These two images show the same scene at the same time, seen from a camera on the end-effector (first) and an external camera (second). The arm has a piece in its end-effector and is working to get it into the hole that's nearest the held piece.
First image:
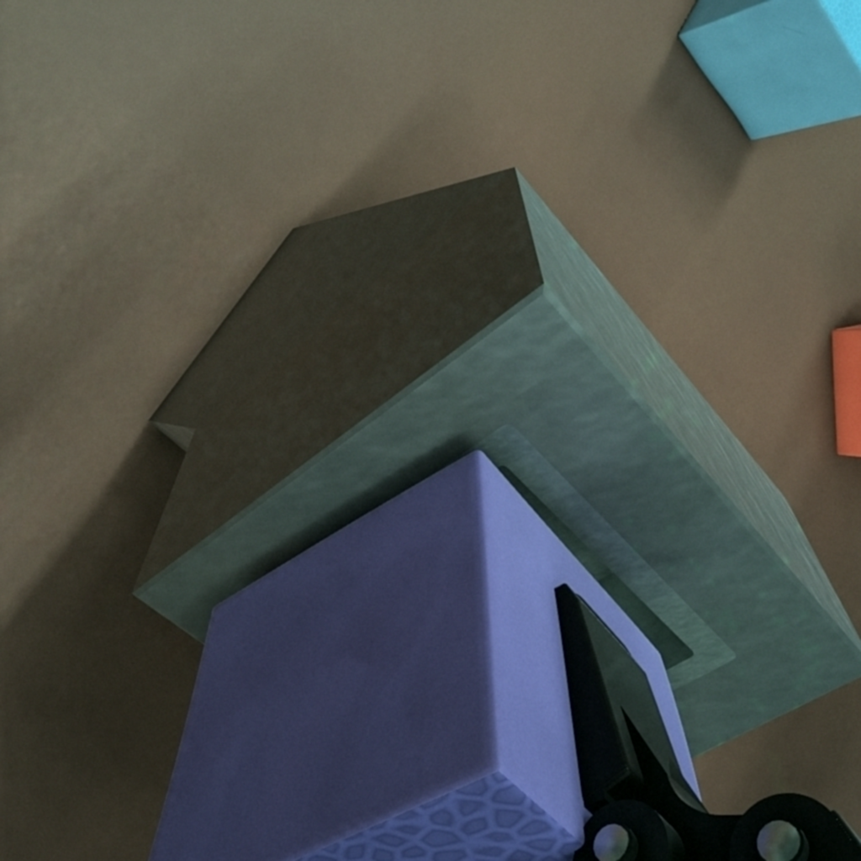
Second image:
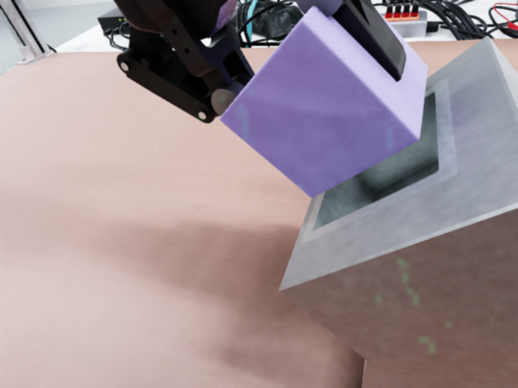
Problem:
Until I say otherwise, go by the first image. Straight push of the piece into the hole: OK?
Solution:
No. Twist the piece 4 degrees anticlockwise, as seen from its tail end. Shift the piece 7 mm to the right and 11 mm away from the viewer. Then slide it straight in.
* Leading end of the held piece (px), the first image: [441, 629]
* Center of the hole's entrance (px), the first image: [478, 642]
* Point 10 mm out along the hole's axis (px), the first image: [481, 680]
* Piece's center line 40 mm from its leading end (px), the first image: [442, 825]
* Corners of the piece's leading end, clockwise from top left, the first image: [210, 605], [478, 444], [662, 654], [412, 769]
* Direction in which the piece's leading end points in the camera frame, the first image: [0.00, -0.56, 0.83]
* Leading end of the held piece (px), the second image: [368, 135]
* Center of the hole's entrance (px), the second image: [373, 162]
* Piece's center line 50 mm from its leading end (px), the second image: [294, 62]
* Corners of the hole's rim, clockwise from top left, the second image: [336, 157], [435, 90], [438, 171], [311, 233]
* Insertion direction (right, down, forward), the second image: [0.74, 0.64, 0.23]
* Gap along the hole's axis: 7 mm
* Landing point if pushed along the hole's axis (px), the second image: [378, 145]
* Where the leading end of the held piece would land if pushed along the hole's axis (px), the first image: [440, 602]
